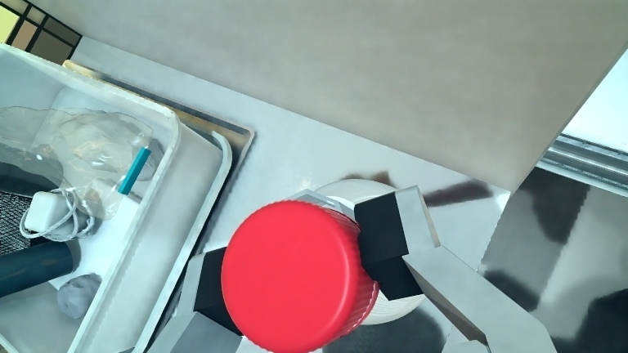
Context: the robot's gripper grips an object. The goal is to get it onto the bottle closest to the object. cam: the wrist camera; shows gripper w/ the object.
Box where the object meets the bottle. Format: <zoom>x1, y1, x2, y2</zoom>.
<zoom>230, 110, 470, 350</zoom>
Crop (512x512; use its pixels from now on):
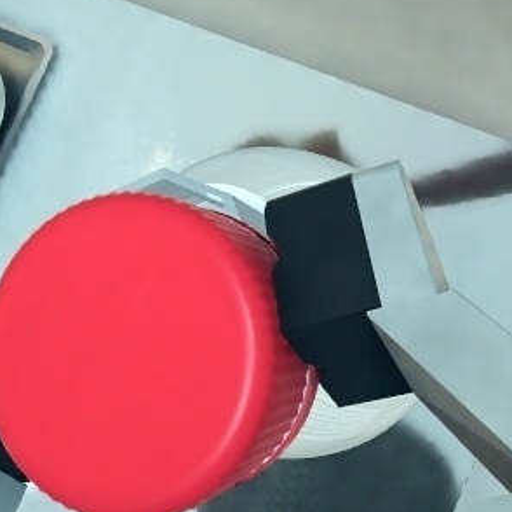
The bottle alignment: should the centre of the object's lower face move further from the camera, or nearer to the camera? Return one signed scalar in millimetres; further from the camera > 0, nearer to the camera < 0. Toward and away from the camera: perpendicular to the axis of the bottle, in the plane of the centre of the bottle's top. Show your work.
Leading end at [188, 344], bottle at [159, 268]
Gap along the axis ≈ 3.9 mm
Pushed straight on, it lands at [199, 344]
Its miss has a component of 48.9 px nearer to the camera
Scale that way ≈ 7.5 px/mm
Offset = 48.9 / 7.5 = 6.5 mm
=> 6.5
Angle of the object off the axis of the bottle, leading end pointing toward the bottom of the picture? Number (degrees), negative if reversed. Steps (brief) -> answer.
Leading end at [188, 344]
20 mm back along its center line: [118, 350]
If it were straight, that would be at [118, 345]
The difference has a component of 4.9 px toward the bottom of the picture
At about 10.97 px/mm, that's 4.9 / 10.97 = 0.4 mm
Its rear end leans asin(0.4 / 20) = 1° that way, so its leading end points toward the top of the picture
=> -1
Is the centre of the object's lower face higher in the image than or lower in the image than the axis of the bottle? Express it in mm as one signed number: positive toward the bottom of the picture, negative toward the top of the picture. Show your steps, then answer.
Leading end at [188, 344], bottle at [159, 268]
Gap along the axis ≈ 3.9 mm
Pushed straight on, it lands at [199, 344]
Its miss has a component of 70.5 px toward the bottom of the picture
Scale that way ≈ 8.19 px/mm
Offset = 70.5 / 8.19 = 8.6 mm
=> 8.6
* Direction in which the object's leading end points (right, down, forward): [0.34, 0.21, 0.91]
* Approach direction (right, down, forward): [0.34, 0.23, 0.91]
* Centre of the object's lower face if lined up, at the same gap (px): [147, 265]
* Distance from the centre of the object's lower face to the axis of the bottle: 10.8 mm
